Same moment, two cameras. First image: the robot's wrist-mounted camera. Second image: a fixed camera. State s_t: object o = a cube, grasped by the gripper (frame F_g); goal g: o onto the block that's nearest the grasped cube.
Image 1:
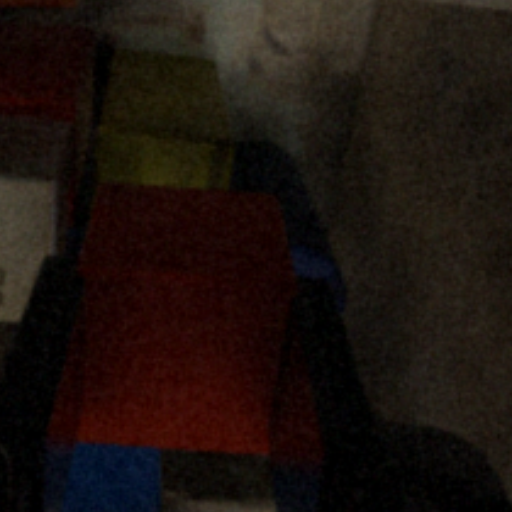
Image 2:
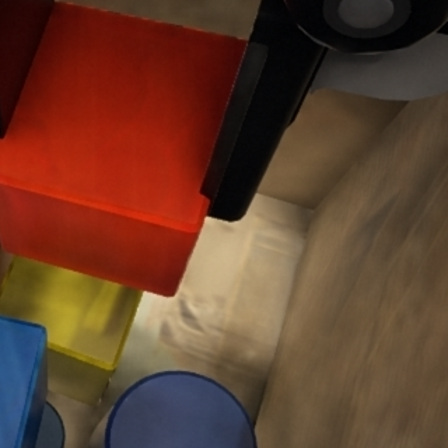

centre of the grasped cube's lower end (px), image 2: [110, 196]
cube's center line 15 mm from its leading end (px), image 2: [114, 152]
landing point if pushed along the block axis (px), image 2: [97, 264]
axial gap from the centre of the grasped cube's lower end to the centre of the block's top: 34.7 mm
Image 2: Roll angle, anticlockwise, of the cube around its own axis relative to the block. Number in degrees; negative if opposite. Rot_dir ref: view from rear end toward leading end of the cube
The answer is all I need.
3
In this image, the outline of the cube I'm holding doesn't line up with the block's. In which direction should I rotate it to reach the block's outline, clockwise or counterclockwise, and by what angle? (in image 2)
Clockwise, 3°.
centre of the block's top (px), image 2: [73, 284]
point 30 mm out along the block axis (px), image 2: [78, 232]
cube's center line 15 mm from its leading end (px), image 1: [180, 316]
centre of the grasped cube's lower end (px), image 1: [183, 263]
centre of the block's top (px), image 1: [159, 196]
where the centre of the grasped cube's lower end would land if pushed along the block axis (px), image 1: [178, 172]
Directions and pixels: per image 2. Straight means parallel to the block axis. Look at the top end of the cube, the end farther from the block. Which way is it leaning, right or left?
Left
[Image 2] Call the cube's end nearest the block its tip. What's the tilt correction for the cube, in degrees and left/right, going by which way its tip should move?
3° left
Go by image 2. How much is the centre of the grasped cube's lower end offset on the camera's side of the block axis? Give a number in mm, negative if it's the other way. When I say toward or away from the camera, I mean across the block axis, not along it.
-5.1
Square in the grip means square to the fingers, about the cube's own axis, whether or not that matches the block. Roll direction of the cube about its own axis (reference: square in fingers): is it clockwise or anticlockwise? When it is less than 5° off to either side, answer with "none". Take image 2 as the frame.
none
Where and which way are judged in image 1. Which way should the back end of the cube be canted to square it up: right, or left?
It should be canted right.
